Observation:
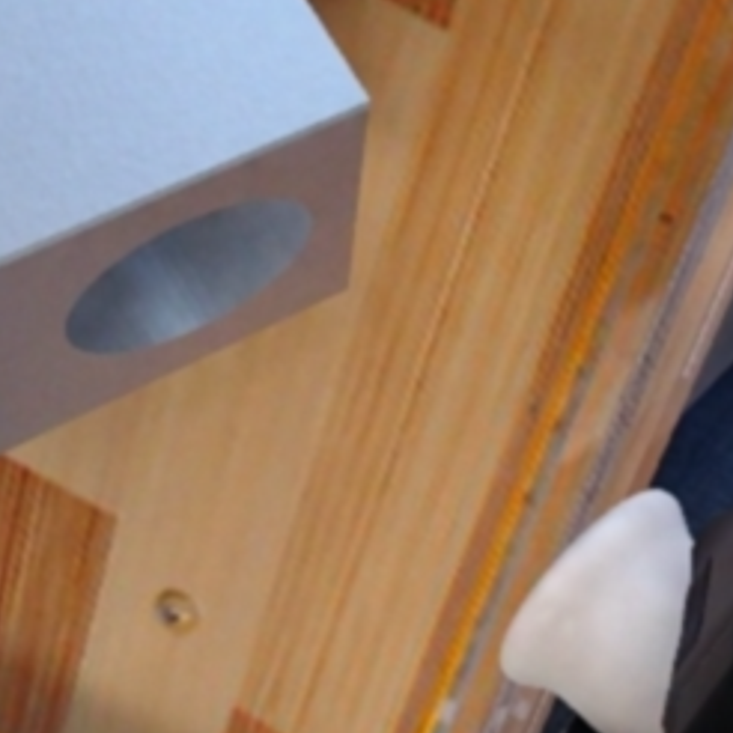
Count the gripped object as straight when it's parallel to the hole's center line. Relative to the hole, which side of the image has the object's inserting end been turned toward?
Left
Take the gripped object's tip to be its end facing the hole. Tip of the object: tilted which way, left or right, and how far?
15° to the left
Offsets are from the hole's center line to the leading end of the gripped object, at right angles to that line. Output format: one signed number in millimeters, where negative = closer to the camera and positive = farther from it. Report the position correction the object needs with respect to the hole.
-12.0
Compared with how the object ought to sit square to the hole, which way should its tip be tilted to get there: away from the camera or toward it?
Toward it
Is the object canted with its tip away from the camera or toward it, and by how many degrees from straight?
Tip away from the camera, 11°
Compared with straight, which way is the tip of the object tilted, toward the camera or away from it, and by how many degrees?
Away from the camera, 11°
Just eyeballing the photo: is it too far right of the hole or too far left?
It's too far right.
